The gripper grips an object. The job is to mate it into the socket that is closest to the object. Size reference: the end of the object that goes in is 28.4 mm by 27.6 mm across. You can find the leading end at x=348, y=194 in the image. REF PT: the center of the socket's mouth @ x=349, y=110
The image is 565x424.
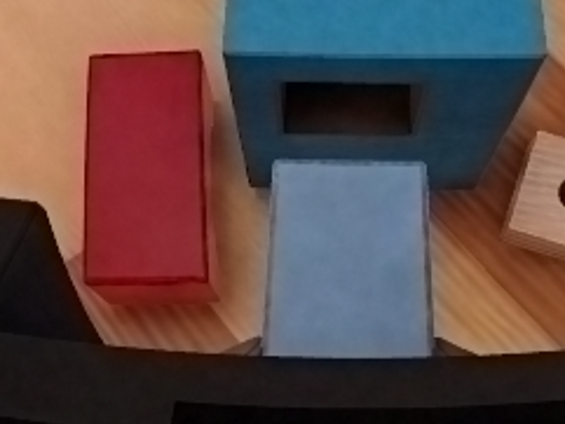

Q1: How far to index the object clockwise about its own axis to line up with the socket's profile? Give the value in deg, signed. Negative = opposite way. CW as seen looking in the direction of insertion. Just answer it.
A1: 1
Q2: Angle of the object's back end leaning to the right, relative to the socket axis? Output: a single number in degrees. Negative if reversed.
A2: 0
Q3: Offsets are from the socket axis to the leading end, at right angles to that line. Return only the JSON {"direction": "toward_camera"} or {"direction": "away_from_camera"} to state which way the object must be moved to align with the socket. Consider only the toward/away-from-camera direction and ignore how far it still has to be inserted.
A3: {"direction": "away_from_camera"}
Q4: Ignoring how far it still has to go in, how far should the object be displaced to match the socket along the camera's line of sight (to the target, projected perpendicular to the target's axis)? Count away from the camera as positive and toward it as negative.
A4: +7 mm
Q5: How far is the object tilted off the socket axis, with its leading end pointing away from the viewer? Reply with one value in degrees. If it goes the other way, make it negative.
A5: 13
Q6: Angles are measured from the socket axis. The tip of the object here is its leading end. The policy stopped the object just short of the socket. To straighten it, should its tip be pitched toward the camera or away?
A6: Its tip should be pitched toward the camera.
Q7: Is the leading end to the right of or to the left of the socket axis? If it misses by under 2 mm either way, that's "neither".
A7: neither
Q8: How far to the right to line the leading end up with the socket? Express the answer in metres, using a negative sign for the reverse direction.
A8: 0.000
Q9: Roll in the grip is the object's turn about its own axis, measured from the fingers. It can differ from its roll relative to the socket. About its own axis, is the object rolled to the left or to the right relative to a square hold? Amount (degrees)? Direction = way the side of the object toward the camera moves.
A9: 1 deg right
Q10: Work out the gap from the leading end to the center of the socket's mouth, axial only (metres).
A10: 0.020
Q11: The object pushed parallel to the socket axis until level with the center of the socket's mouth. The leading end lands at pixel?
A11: x=348, y=98
